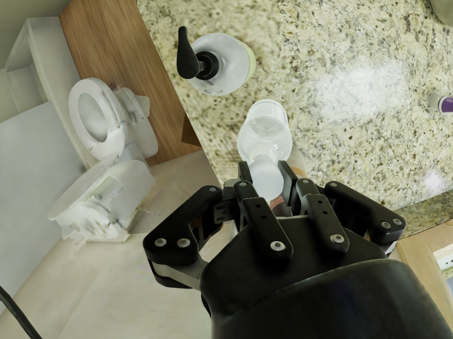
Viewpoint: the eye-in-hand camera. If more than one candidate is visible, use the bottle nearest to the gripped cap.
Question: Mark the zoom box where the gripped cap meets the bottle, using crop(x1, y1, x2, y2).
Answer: crop(220, 120, 320, 220)
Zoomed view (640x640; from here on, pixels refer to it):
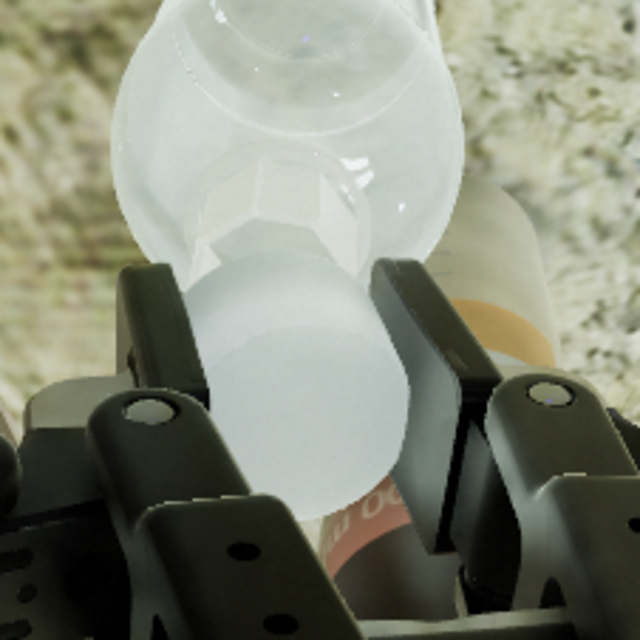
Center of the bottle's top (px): (270, 285)
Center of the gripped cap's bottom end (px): (270, 350)
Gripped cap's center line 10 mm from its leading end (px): (285, 392)
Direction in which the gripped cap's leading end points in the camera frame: [-0.03, -0.48, 0.88]

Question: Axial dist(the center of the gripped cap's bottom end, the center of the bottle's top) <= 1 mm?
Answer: No
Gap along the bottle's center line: 14.5 mm

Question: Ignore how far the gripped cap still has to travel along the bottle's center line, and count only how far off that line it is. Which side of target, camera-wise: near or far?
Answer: Far.

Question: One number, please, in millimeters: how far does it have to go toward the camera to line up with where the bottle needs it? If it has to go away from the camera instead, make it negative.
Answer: +1.5 mm

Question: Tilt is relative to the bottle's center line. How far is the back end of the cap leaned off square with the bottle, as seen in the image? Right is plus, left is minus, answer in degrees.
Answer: 14°
